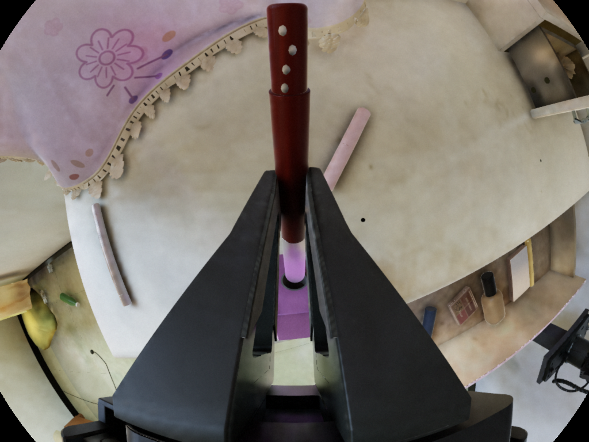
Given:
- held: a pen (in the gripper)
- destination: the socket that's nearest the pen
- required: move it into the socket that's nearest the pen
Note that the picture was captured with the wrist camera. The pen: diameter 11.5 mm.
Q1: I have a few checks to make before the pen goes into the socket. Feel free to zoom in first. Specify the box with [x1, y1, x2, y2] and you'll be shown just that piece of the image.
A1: [250, 210, 350, 310]
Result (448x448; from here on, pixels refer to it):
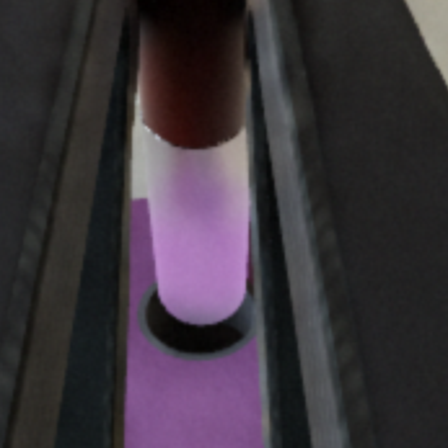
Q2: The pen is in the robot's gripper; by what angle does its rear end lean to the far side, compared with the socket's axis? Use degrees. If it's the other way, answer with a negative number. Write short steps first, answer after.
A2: If it were straight, the pen would be seen about 42° from end-on
It's seen about 27° from end-on
Its rear end leans 42 - 27 = 15° to the near side, so its leading end points to the far side
=> -15
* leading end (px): (202, 287)
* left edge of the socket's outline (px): (145, 314)
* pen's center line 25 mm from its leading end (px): (198, 188)
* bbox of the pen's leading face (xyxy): [158, 250, 245, 327]
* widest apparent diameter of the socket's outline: 110 px
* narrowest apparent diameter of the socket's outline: 82 px
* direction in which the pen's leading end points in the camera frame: [0.02, 0.64, 0.77]
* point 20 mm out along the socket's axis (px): (194, 206)
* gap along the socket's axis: 5.1 mm
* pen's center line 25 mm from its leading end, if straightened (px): (194, 145)
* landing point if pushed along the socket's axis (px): (203, 312)
